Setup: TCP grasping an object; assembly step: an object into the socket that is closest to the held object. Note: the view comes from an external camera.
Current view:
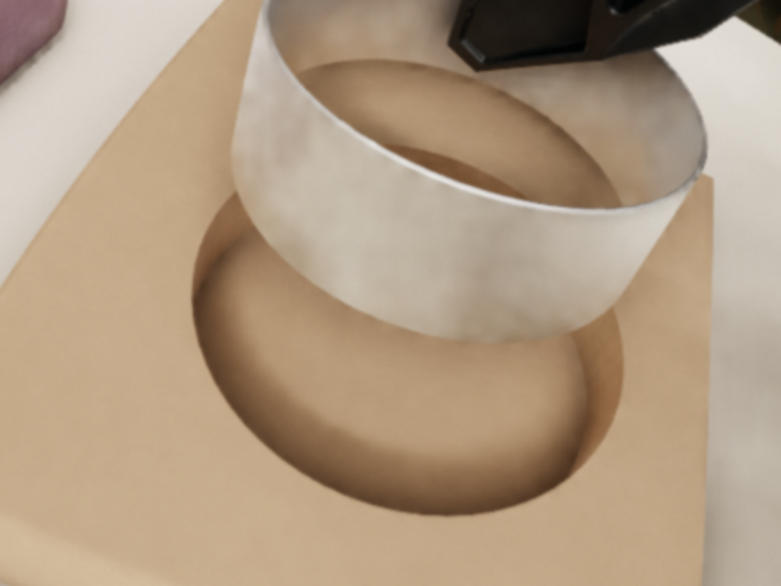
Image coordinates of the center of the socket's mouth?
(420, 304)

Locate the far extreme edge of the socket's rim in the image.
(480, 169)

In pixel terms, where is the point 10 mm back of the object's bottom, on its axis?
(472, 107)

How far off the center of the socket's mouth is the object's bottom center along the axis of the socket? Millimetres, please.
8.9 mm

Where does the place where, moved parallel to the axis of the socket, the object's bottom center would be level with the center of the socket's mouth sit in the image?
(419, 229)

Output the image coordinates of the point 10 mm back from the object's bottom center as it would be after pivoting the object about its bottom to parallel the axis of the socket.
(473, 112)

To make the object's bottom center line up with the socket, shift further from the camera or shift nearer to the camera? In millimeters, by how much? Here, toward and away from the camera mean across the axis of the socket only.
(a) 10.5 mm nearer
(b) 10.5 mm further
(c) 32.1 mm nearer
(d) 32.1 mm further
a

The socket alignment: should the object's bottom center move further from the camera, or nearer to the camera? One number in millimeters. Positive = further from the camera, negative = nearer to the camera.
-10.5

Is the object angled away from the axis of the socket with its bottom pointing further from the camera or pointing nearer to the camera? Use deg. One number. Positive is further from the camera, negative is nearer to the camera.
-4.8

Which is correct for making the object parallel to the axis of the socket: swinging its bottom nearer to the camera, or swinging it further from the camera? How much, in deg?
4.8° further
